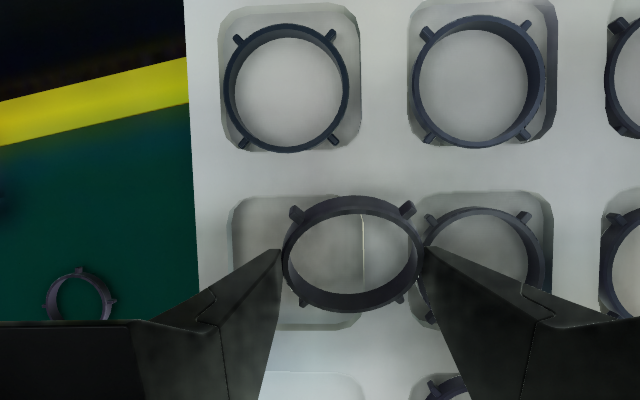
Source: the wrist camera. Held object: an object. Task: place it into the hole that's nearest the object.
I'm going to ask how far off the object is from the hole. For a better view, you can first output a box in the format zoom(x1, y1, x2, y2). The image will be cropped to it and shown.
zoom(170, 10, 560, 400)
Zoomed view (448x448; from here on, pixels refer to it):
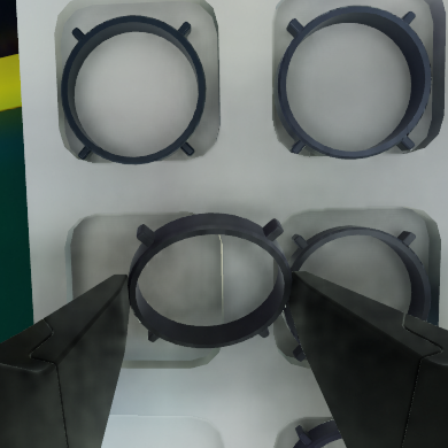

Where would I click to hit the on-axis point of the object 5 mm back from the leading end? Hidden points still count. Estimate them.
[208, 289]

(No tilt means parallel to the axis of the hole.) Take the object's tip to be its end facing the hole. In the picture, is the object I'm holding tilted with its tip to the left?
Yes

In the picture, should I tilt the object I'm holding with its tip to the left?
No

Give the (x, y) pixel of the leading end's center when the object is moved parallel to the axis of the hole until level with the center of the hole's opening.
[205, 269]

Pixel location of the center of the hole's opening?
[144, 291]

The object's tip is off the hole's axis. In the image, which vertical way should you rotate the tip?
Down

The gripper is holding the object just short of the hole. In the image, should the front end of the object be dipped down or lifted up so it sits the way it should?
down

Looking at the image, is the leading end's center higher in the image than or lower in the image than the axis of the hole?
higher

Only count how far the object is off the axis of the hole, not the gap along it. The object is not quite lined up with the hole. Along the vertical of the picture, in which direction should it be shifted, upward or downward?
Downward

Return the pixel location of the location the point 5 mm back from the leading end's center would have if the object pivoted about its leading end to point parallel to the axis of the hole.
[208, 281]

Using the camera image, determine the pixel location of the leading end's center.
[207, 277]

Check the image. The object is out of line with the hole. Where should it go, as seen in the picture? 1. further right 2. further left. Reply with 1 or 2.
2

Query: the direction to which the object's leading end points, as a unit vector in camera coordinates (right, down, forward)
[-0.01, -0.53, 0.84]
